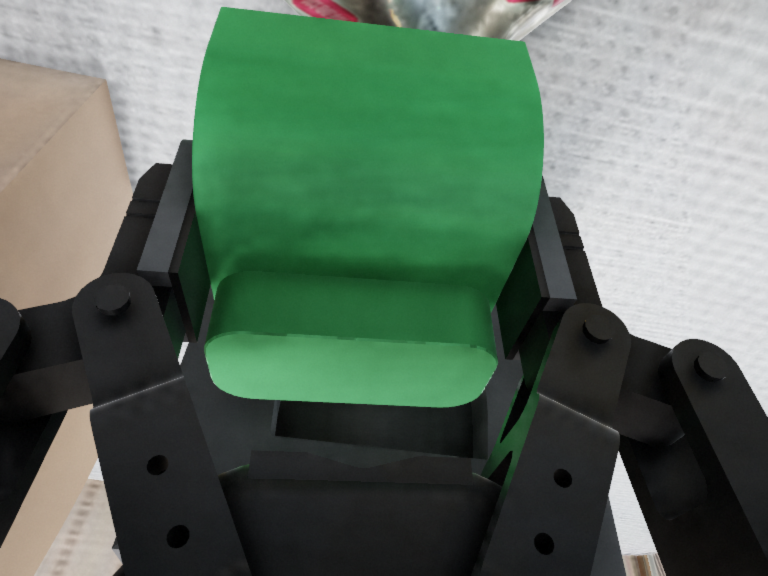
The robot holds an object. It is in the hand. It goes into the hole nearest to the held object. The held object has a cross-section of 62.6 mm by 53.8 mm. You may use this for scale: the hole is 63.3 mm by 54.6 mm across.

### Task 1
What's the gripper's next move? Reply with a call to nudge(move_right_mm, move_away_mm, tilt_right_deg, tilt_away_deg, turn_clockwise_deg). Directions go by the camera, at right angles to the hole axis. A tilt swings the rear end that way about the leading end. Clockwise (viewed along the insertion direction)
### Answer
nudge(12.5, 5.7, 0, 5, 4)
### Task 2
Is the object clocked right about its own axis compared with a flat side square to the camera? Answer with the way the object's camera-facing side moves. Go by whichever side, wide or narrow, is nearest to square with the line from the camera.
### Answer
Yes
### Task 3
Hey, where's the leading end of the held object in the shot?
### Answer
[350, 309]
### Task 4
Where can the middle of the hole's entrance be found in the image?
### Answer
[385, 366]
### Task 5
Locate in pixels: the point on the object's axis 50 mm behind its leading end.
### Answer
[369, 161]
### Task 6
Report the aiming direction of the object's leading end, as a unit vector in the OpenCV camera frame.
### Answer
[-0.12, 0.60, 0.79]
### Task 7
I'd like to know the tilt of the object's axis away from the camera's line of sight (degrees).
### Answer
35.0°
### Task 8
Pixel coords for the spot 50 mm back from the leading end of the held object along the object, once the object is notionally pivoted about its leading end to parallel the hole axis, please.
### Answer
[371, 147]
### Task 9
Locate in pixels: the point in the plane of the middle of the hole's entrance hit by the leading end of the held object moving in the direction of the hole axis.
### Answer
[342, 374]
